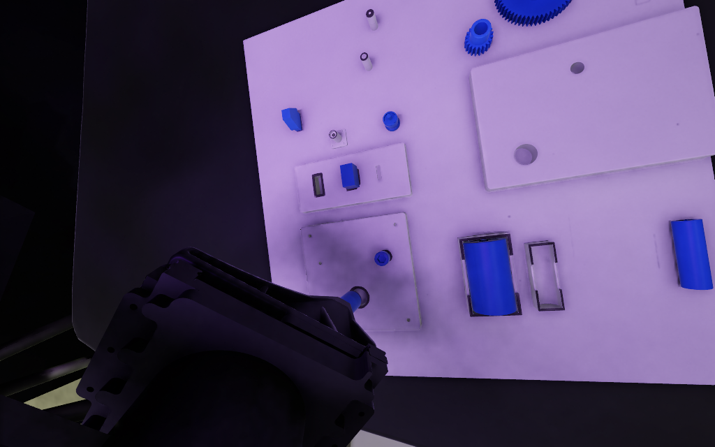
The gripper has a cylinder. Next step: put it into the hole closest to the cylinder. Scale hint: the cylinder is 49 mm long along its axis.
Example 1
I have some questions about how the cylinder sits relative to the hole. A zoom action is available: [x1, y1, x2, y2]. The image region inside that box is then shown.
[300, 250, 400, 350]
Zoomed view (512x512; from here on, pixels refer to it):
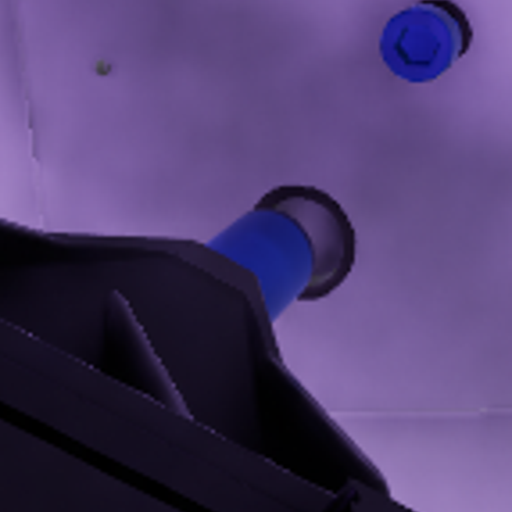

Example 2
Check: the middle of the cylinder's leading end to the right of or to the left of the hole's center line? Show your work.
Leading end at [270, 254], hole at [300, 242]
Gap along the axis ≈ 32.9 mm
Pushed straight in, it lands at [322, 207]
Its miss has a component of 21.6 px right
Scale that way ≈ 5.02 px/mm
Offset = 21.6 / 5.02 = 4.3 mm
Answer: Right

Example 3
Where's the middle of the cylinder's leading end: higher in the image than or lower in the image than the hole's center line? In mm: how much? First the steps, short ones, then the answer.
Leading end at [270, 254], hole at [300, 242]
Gap along the axis ≈ 32.9 mm
Pushed straight in, it lands at [322, 207]
Its miss has a component of 36.7 px toward the top of the picture
Scale that way ≈ 5.2 px/mm
Offset = 36.7 / 5.2 = 7.1 mm
Answer: Higher, 7.1 mm
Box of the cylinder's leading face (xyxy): [225, 207, 315, 302]
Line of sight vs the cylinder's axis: 25 degrees
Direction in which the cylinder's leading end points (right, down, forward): [0.31, -0.02, 0.95]
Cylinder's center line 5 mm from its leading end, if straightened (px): [260, 263]
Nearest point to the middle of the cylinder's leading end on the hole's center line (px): [245, 294]
